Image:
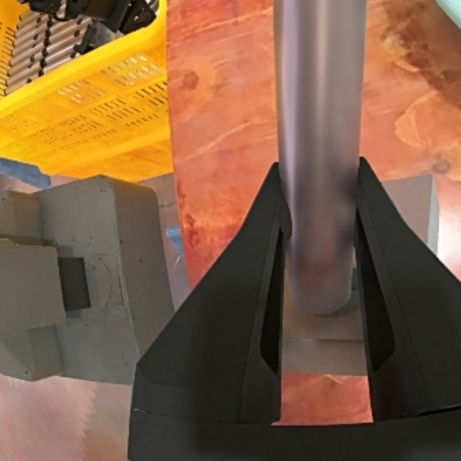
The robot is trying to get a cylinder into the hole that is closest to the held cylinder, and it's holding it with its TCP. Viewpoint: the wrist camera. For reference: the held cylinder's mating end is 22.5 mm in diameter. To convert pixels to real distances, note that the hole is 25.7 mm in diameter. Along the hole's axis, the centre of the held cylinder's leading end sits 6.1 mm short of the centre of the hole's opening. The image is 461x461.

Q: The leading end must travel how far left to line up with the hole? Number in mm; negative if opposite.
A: -6.5

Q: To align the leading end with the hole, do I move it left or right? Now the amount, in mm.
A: Right, 6.5 mm

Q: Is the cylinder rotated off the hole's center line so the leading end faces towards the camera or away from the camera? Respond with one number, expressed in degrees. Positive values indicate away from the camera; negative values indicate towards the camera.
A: 13

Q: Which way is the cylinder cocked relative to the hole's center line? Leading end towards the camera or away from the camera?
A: Away

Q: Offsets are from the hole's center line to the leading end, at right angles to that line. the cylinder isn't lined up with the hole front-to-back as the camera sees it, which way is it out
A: forward, toward the camera
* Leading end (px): [319, 290]
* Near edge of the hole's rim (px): [348, 309]
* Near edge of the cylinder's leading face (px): [327, 313]
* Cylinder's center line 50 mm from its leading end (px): [319, 177]
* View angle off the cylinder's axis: 40°
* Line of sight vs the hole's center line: 50°
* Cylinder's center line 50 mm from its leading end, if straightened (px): [269, 173]
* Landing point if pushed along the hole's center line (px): [325, 301]
